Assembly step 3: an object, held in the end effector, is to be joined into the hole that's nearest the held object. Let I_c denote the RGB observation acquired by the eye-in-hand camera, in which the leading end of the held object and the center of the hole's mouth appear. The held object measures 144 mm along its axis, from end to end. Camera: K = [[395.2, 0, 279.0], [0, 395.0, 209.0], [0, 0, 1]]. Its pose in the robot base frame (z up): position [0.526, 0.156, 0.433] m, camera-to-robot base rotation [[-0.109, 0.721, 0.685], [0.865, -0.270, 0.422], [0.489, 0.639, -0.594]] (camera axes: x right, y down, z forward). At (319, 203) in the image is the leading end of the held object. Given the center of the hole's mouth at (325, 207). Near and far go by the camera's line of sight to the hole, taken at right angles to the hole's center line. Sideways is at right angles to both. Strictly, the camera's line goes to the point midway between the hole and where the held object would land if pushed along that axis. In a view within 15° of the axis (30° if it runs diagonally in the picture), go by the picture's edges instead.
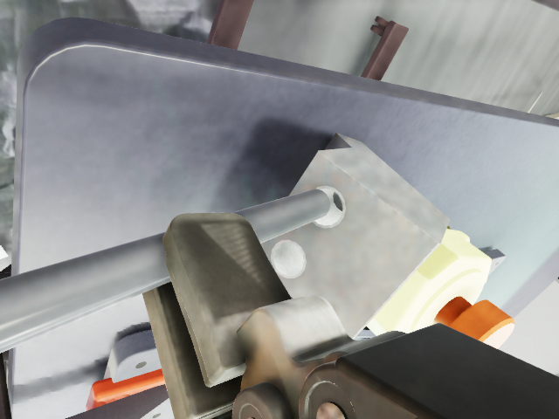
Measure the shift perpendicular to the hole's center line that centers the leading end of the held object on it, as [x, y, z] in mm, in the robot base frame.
[1.8, -0.2, 1.6]
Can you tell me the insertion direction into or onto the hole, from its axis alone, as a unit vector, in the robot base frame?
[0.43, 0.80, -0.41]
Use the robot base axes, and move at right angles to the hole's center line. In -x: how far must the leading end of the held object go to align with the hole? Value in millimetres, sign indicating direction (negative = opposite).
-2
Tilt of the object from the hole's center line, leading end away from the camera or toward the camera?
Toward
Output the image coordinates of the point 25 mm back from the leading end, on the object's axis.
(282, 216)
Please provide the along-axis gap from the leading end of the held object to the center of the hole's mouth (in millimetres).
5
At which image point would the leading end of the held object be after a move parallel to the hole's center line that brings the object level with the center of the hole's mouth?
(324, 201)
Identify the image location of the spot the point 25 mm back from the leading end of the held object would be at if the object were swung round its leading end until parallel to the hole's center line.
(291, 214)
